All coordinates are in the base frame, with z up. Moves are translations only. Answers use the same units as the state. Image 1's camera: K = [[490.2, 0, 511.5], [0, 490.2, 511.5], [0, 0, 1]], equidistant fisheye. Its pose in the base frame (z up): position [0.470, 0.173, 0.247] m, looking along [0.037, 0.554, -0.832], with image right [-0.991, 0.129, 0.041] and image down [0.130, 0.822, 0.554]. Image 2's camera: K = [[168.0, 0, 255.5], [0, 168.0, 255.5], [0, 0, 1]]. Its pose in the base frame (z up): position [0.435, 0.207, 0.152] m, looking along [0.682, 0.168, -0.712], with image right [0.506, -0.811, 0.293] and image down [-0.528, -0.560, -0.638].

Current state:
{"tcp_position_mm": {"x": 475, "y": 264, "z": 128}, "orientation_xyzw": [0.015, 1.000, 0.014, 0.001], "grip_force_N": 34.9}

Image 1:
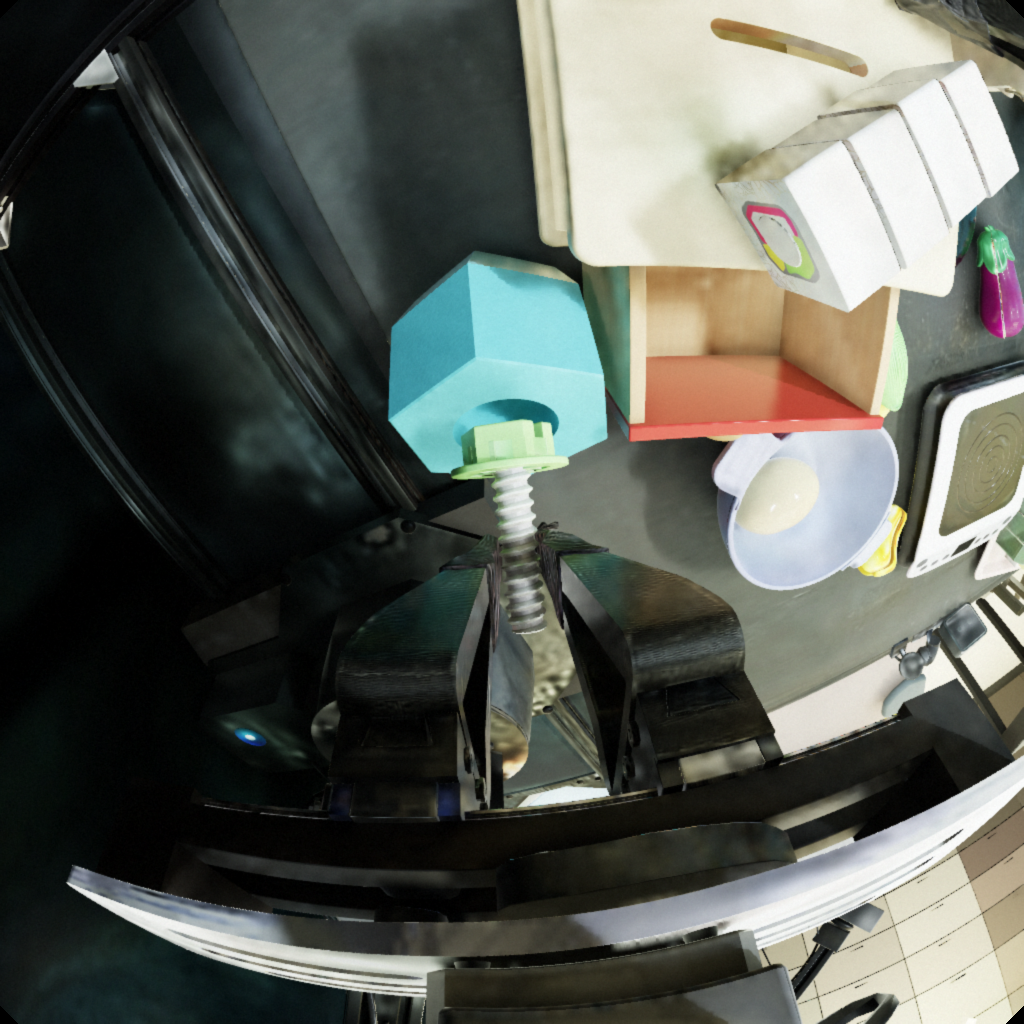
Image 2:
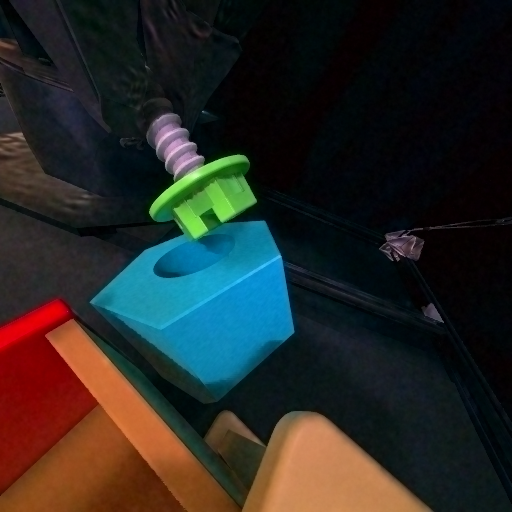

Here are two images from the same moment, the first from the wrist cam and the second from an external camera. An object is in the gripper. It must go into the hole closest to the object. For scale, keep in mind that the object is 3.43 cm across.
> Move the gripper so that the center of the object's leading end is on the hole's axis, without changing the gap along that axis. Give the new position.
{"x": 476, "y": 283, "z": 115}
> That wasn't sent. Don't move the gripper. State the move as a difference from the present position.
{"x": 0, "y": 0, "z": 0}
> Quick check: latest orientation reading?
[0.015, 1.000, 0.014, 0.001]
